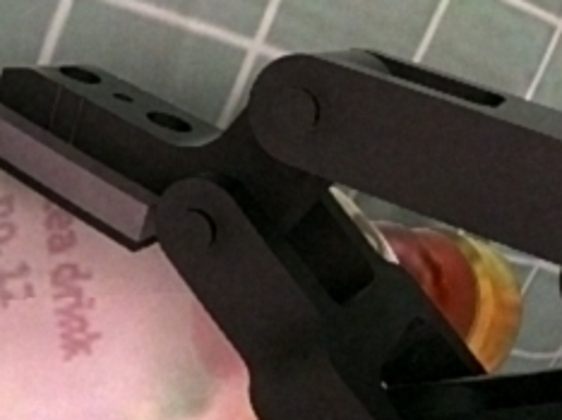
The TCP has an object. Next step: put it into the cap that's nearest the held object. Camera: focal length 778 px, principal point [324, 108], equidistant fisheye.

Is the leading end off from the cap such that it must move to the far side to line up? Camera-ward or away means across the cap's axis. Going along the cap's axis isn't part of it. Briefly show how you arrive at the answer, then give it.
Leading end at [420, 296], cap at [425, 307]
Gap along the axis ≈ 5.8 mm
Pushed straight in, it lands at [435, 299]
Its miss has a component of 8.4 px to the near side
Scale that way ≈ 2.93 px/mm
Offset = 8.4 / 2.93 = 2.9 mm
Final answer: Yes
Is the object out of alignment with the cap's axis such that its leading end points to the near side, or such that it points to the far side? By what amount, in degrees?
5 deg to the far side
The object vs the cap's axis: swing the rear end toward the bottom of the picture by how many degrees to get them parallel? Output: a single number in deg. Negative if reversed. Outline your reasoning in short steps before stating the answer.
Leading end at [420, 296]
50 mm back along its center line: [267, 314]
If it were straight, that would be at [262, 260]
The difference has a component of 51.1 px toward the bottom of the picture
At about 4.81 px/mm, that's 51.1 / 4.81 = 10.6 mm
Its rear end leans asin(10.6 / 50) = 12° that way, so its leading end points toward the top of the picture
Final answer: -12
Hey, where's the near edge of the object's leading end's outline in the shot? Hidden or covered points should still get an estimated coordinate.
[477, 306]
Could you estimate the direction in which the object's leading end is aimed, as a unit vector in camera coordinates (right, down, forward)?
[0.71, 0.10, 0.69]
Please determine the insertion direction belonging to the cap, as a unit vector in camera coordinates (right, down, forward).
[0.74, 0.31, 0.60]
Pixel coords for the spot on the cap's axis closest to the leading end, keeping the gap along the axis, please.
[410, 305]
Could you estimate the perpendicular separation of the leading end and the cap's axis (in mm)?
3.9
